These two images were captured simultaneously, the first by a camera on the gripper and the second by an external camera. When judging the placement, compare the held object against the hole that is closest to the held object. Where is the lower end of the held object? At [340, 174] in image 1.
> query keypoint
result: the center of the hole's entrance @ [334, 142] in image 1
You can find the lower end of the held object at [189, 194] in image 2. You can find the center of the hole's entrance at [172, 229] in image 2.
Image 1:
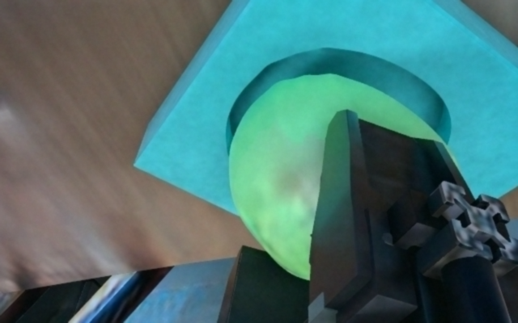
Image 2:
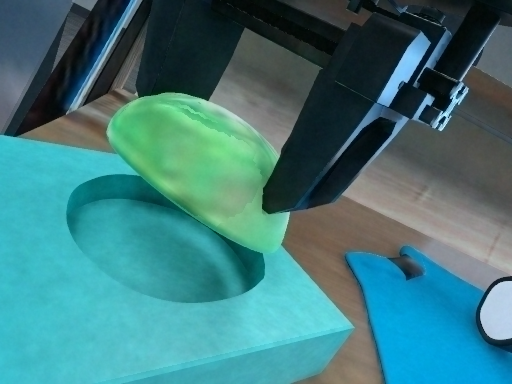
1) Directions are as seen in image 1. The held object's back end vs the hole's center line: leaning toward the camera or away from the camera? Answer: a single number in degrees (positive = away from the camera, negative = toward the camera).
-10
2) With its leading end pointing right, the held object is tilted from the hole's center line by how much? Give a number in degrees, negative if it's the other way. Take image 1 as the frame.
18
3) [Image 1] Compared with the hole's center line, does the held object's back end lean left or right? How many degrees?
left, 18°
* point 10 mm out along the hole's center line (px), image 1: [336, 164]
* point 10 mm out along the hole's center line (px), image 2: [184, 204]
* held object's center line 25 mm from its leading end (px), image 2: [238, 130]
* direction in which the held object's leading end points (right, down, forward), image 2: [-0.61, 0.79, 0.03]
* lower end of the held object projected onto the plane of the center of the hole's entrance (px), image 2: [172, 231]
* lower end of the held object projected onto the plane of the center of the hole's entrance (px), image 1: [337, 141]
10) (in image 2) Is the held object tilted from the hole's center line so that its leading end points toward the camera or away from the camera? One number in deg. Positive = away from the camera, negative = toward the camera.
-17
